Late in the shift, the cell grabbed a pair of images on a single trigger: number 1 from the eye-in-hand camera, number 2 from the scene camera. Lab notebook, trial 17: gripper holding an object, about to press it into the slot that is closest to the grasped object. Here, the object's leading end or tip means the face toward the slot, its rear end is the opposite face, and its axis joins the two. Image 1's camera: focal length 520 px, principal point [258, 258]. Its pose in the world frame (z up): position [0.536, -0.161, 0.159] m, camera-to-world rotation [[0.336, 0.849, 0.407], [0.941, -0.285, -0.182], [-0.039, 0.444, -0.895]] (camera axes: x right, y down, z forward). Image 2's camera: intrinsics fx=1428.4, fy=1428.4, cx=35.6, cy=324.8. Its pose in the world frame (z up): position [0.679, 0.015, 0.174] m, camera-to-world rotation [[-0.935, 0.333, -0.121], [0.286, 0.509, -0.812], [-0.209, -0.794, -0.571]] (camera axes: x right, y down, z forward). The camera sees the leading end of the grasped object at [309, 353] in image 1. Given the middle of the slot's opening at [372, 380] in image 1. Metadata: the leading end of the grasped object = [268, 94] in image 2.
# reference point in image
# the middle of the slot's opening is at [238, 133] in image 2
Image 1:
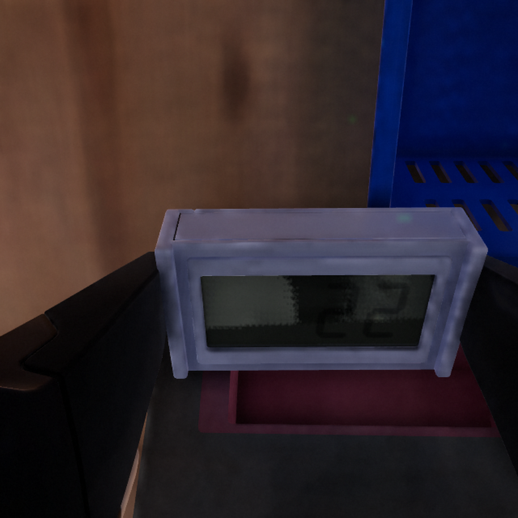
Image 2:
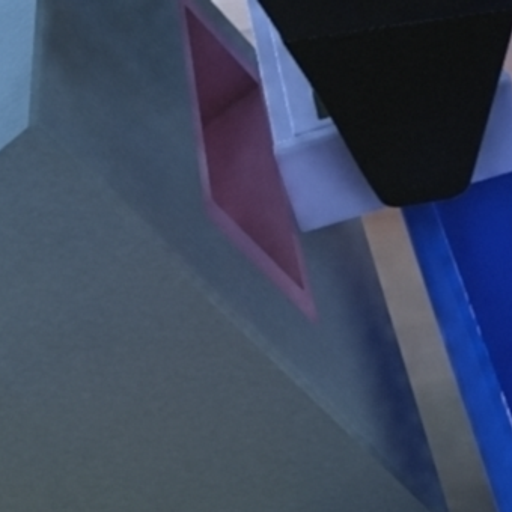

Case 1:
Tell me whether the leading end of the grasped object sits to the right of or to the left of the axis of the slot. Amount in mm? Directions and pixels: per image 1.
Left, 14.7 mm
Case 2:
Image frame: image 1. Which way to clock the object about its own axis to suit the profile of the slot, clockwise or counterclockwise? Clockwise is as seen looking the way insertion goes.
Clockwise
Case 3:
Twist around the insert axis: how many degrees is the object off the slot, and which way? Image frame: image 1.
2°, counterclockwise
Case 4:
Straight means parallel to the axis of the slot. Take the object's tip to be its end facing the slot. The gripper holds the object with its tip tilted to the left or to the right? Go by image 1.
The tip is tilted to the right.
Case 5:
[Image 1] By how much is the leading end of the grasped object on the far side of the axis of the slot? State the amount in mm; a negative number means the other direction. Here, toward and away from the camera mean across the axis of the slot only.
0.2
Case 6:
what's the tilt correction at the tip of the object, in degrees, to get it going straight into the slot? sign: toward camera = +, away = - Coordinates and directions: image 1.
-21°
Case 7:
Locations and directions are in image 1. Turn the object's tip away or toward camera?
away
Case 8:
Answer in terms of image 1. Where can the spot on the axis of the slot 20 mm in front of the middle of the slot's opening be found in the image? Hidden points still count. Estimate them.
[387, 344]
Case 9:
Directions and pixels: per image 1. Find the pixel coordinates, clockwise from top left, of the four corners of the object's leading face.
[181, 331], [431, 329], [450, 378], [173, 380]
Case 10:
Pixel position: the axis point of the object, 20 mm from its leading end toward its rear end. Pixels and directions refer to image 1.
[313, 283]
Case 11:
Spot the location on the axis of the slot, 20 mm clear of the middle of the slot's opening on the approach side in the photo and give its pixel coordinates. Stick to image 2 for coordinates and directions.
[346, 50]
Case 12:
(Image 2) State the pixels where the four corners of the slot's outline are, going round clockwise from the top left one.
[183, 2], [258, 83], [304, 292], [211, 199]
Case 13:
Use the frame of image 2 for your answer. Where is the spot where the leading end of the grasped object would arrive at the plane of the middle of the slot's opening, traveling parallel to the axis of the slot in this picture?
[248, 110]
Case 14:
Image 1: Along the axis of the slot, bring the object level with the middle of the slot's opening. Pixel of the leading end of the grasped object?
[308, 360]
